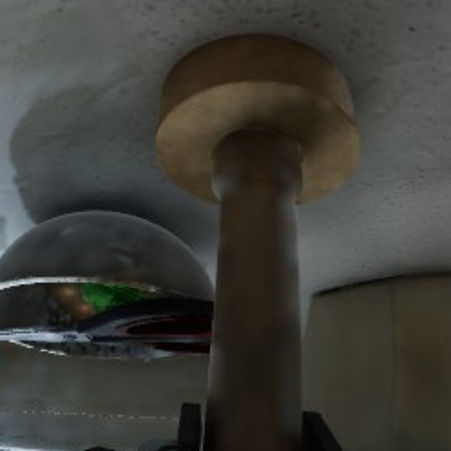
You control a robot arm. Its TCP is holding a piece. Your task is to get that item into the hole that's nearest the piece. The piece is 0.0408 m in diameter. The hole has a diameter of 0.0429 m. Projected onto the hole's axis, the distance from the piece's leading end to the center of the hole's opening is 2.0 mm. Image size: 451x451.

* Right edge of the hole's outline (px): [303, 156]
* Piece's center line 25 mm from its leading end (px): [257, 199]

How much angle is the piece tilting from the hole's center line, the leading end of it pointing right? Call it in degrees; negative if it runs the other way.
1
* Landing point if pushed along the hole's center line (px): [257, 153]
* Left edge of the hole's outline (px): [212, 158]
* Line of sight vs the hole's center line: 51 degrees

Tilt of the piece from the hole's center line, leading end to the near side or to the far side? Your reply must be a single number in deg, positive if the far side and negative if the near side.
1
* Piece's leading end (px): [257, 156]

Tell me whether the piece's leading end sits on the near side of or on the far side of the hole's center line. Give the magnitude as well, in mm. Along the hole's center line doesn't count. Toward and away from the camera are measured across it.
2.9 mm to the near side

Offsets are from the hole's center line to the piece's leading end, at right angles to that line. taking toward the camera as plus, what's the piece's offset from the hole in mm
+2.9 mm
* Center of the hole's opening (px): [257, 156]
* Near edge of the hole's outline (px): [256, 126]
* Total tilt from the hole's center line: 1 degree
